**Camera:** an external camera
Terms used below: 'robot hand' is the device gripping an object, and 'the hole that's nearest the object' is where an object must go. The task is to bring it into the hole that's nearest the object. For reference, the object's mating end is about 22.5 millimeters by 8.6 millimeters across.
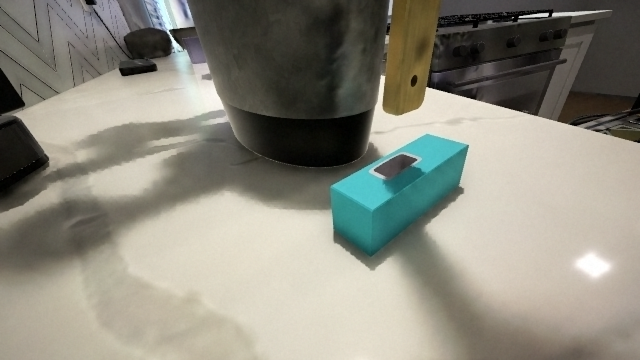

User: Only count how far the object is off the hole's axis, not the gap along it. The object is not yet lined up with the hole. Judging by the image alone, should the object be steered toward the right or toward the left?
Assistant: Toward the left
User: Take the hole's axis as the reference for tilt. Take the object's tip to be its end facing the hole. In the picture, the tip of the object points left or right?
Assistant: left
